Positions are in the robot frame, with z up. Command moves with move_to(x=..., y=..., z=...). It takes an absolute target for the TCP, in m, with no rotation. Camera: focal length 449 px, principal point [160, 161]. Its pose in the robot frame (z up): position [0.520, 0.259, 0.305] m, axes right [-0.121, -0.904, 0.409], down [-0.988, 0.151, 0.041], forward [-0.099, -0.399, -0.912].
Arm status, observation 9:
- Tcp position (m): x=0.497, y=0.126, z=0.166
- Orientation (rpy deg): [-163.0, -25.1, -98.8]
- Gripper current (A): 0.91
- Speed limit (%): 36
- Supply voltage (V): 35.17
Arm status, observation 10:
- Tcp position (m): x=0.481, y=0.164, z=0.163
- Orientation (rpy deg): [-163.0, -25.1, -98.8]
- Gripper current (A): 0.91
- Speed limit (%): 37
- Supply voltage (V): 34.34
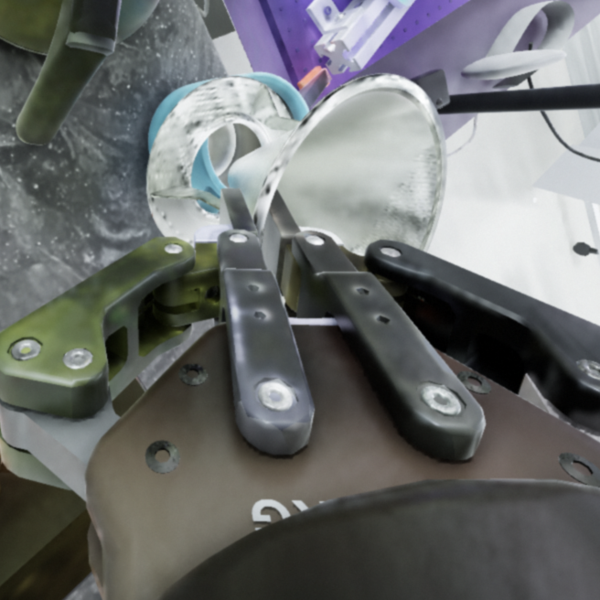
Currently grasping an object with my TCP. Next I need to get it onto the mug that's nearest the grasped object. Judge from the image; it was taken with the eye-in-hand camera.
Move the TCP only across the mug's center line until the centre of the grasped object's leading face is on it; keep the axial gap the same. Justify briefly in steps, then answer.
Now at x=0.481, y=0.164, z=0.163
Move by x=0.010, y=-0.037, z=0.000
x: 0.481 + 0.010 = 0.491
y: 0.164 - 0.037 = 0.127
z: 0.163 + 0.000 = 0.163
Answer: move_to(x=0.491, y=0.127, z=0.163)

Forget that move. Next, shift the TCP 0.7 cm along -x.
move_to(x=0.474, y=0.164, z=0.163)

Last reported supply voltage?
34.34 V

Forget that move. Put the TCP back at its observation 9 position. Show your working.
Now at x=0.481, y=0.164, z=0.163
Move by x=0.016, y=-0.038, z=0.003
x: 0.481 + 0.016 = 0.497
y: 0.164 - 0.038 = 0.126
z: 0.163 + 0.003 = 0.166
Answer: move_to(x=0.497, y=0.126, z=0.166)
